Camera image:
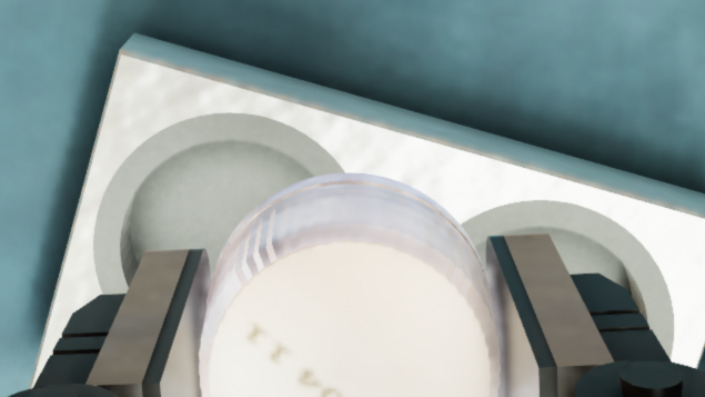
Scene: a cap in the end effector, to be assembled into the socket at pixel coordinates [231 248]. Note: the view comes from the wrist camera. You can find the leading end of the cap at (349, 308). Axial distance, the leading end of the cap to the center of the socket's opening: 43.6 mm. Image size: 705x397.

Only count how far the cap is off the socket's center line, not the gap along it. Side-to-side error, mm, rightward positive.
16.3 mm
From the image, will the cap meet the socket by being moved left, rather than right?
Yes
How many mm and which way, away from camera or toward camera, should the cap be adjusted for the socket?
9.3 mm away from the camera.
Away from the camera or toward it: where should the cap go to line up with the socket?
Away from it
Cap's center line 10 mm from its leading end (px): (350, 343)
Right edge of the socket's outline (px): (342, 258)
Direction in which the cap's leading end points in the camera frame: [0.01, -0.14, 0.99]
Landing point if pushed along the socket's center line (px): (344, 198)
